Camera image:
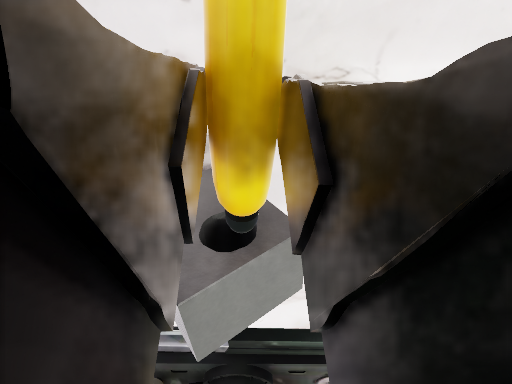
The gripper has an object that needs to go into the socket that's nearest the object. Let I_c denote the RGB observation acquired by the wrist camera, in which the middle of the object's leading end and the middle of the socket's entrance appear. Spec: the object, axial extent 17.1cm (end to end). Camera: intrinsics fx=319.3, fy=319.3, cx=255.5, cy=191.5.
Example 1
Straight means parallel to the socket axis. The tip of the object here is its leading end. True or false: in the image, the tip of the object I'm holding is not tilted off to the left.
False
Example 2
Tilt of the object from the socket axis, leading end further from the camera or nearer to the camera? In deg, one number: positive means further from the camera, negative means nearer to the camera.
8
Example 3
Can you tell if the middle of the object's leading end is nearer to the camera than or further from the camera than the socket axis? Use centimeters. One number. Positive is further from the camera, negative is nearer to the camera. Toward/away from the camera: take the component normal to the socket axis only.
-0.43
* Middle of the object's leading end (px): (241, 224)
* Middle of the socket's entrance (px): (228, 229)
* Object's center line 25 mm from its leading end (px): (242, 176)
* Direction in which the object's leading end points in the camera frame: [-0.04, 0.71, 0.71]
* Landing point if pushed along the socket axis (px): (242, 235)
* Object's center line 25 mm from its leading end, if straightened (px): (235, 170)
